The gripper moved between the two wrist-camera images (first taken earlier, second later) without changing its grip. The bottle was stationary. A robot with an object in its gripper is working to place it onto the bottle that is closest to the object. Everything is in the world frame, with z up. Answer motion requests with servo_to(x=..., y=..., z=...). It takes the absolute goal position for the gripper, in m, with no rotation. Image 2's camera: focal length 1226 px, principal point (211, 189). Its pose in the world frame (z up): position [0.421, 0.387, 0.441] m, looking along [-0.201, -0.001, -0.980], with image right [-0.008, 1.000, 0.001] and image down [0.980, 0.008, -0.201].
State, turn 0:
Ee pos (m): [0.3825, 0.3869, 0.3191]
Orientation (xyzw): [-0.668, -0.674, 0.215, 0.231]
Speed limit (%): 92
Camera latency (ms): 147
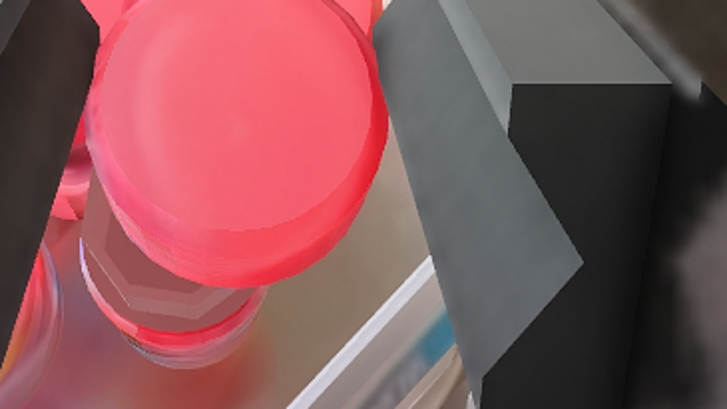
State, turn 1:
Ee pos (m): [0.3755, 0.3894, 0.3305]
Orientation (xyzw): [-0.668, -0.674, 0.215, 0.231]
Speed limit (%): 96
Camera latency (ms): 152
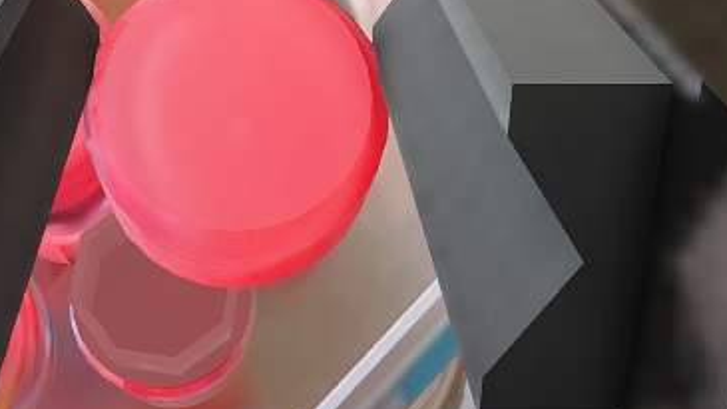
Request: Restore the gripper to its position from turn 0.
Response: servo_to(x=0.3825, y=0.3869, z=0.3191)

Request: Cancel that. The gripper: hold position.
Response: servo_to(x=0.3755, y=0.3894, z=0.3305)
